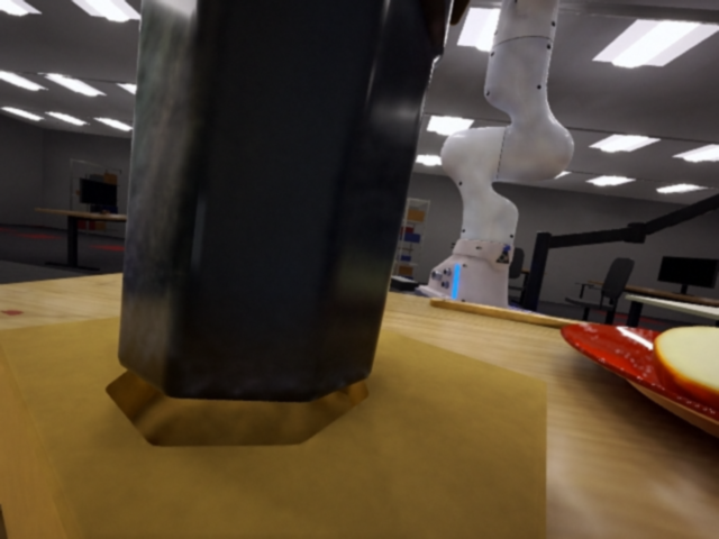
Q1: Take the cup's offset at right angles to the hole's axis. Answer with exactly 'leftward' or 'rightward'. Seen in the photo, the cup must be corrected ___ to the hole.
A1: leftward

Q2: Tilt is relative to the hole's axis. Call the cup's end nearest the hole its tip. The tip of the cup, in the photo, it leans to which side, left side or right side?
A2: left

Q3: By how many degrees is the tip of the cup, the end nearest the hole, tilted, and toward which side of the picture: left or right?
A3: 2° to the left

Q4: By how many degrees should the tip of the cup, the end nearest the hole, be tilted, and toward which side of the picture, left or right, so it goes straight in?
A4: 2° to the right

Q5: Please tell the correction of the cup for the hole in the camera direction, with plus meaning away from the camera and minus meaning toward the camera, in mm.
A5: +4.0 mm

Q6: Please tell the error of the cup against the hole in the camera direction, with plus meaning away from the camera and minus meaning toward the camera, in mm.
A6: -4.0 mm

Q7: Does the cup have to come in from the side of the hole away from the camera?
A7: No

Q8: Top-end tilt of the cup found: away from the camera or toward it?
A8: The top end is tilted 8° away from the camera.
